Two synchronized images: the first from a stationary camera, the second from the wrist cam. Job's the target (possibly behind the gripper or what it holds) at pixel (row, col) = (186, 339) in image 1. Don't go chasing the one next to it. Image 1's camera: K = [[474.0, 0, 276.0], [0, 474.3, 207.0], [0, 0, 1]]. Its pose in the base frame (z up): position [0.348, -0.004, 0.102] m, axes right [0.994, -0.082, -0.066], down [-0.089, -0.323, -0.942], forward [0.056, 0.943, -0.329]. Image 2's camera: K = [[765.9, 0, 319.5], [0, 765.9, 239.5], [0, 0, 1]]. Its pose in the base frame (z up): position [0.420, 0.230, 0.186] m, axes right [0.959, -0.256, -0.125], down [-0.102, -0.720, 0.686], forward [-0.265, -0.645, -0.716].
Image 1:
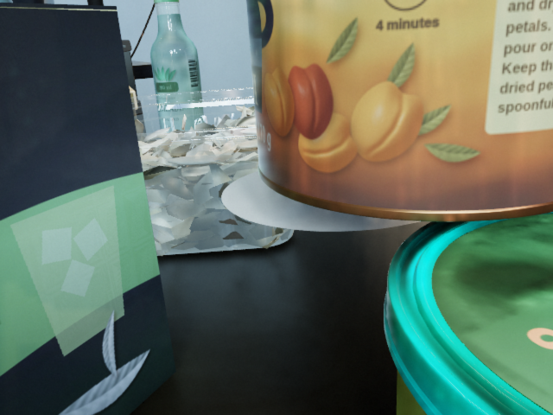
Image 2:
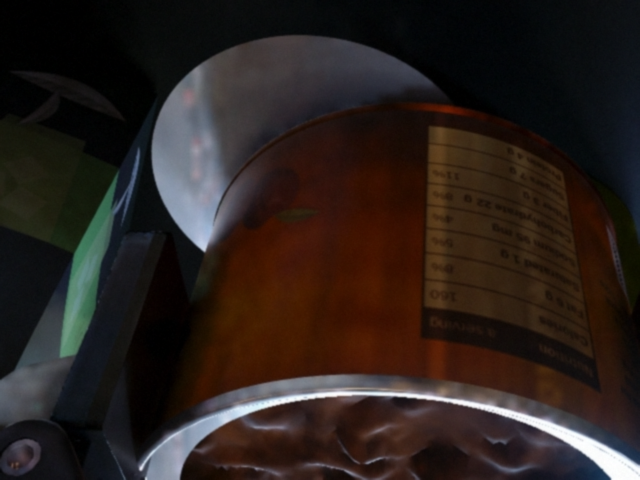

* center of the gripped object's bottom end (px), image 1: (418, 161)
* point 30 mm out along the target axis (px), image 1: (337, 84)
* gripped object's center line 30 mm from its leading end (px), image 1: (423, 41)
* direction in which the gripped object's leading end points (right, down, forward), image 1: [0.06, 0.94, 0.35]
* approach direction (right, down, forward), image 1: [0.07, 0.94, 0.33]
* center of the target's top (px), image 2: (314, 185)
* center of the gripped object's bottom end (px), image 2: (407, 266)
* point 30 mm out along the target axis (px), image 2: (293, 286)
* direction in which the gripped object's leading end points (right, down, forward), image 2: [0.12, -0.70, 0.70]
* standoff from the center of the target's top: 10.2 mm
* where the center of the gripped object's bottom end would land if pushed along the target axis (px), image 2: (409, 234)
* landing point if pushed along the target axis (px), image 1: (416, 198)
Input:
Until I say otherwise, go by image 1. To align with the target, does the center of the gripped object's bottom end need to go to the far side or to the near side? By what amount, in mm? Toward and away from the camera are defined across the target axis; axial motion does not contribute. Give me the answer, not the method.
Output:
far side, 11.5 mm
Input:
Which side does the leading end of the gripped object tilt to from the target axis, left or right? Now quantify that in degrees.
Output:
0 degrees
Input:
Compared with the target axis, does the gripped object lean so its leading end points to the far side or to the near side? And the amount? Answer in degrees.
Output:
far side, 1 degree
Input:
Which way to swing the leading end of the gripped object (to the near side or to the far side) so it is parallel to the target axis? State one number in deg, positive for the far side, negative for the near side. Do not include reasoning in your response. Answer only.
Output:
-1
